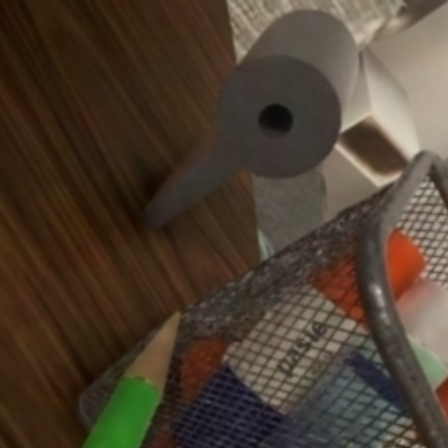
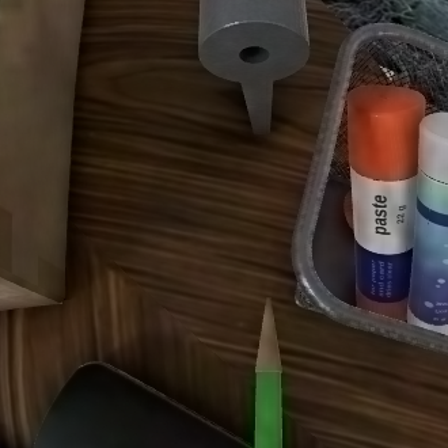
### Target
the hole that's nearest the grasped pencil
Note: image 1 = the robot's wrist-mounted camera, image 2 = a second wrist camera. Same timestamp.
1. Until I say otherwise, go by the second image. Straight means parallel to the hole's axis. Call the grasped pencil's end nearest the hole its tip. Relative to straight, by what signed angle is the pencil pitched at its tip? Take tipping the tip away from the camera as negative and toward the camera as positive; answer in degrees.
-4°

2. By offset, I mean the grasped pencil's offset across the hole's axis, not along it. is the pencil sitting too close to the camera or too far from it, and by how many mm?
too far from the camera, 4.1 mm

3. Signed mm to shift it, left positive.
2.5 mm

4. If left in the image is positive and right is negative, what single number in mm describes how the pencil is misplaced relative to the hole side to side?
-2.5 mm
